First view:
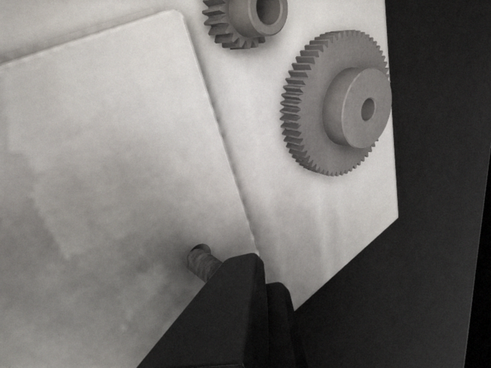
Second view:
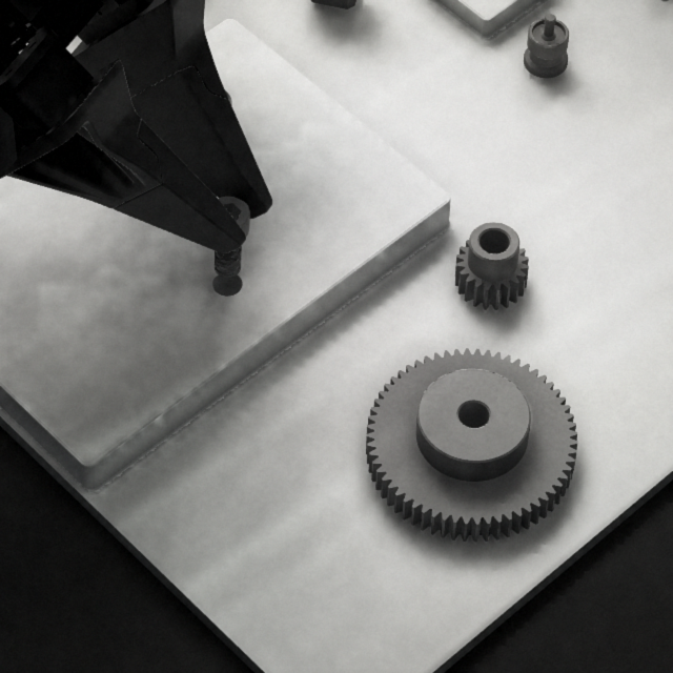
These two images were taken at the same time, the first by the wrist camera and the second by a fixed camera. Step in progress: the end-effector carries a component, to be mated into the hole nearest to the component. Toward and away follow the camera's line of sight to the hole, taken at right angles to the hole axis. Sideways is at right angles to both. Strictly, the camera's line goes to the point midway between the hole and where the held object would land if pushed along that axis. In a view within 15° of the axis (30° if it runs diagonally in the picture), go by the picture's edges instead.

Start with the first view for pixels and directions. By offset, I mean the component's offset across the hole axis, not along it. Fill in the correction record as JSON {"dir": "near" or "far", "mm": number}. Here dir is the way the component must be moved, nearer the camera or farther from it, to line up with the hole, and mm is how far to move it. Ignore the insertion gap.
{"dir": "far", "mm": 3.3}
